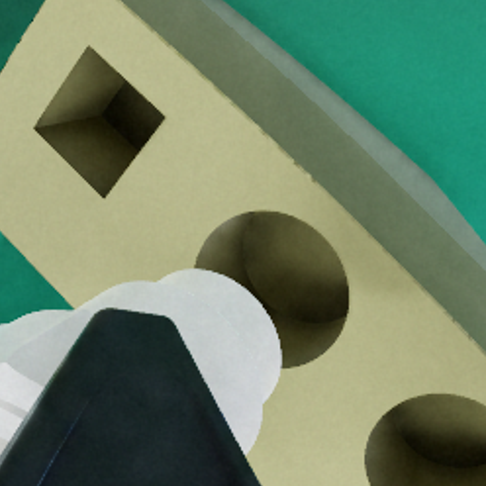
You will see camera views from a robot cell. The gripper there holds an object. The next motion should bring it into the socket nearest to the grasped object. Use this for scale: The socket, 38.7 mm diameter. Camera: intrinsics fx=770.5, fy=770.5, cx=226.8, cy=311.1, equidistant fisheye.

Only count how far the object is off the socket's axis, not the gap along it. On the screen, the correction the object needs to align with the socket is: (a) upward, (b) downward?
(b) downward

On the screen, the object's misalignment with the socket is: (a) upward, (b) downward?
(a) upward

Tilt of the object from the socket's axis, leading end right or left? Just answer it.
Right

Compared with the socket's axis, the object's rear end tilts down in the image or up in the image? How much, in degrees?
Down, 5°
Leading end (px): (209, 343)
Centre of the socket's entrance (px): (268, 292)
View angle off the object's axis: 38°
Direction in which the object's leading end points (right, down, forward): [0.45, -0.37, 0.81]
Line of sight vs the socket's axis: 26°
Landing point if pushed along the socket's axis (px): (275, 285)
